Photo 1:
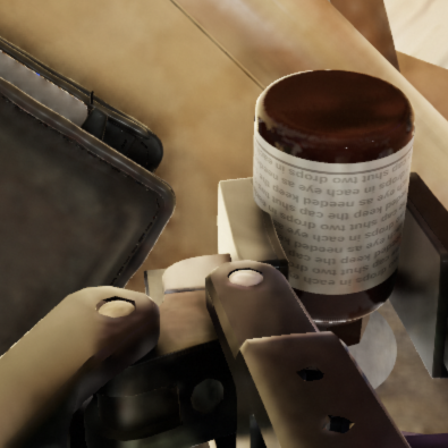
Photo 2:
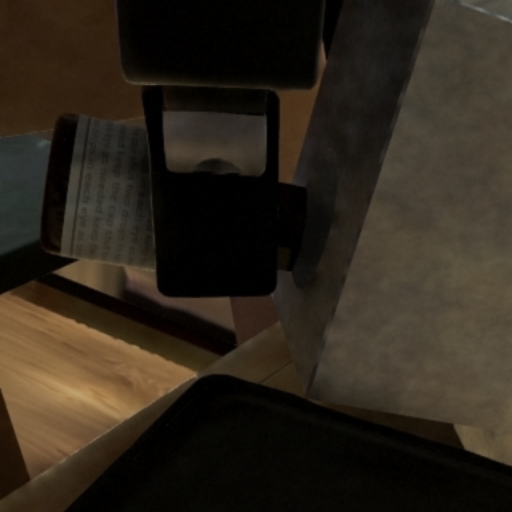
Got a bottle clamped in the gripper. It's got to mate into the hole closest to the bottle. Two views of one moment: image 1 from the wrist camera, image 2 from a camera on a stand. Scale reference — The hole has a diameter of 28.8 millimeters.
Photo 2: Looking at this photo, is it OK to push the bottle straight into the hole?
Not yet. Tilt the bottle's back end 3° up in the image, pivoting on its leading end. Shift the bottle 3 mm up in the image and 2 mm closer to the camera. Then guide it straight in.

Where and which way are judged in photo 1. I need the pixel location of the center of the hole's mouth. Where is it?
(318, 341)

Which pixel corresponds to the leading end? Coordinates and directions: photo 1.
(320, 318)

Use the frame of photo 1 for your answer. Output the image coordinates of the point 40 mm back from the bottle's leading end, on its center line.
(332, 137)

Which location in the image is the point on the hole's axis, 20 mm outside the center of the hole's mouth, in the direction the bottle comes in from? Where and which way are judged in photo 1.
(324, 260)

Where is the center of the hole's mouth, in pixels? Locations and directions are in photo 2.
(313, 218)

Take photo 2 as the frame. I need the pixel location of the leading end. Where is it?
(296, 228)

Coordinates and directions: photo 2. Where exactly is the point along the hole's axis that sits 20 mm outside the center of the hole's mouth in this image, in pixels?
(214, 194)

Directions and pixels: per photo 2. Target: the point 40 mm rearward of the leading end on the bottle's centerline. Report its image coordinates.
(88, 189)

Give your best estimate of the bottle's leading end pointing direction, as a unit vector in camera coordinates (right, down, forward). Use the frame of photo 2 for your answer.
[0.93, 0.13, 0.35]

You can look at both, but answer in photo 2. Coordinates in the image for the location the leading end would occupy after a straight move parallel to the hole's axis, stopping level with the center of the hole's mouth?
(308, 231)

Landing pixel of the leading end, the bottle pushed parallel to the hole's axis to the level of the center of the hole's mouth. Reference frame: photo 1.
(320, 328)

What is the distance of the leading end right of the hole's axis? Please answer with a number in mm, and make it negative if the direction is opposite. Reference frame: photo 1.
0
